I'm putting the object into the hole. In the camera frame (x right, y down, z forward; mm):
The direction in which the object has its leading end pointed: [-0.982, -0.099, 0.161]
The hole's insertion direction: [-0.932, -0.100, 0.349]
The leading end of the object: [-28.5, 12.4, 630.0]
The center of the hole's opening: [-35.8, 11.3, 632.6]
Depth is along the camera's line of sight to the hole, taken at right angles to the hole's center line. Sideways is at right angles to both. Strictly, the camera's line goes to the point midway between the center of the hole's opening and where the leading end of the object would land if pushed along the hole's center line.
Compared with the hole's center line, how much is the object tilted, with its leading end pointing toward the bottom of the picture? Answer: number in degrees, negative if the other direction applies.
1
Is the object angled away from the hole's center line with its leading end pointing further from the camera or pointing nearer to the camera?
nearer
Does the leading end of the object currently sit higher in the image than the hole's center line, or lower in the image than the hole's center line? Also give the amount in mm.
0.3 mm lower
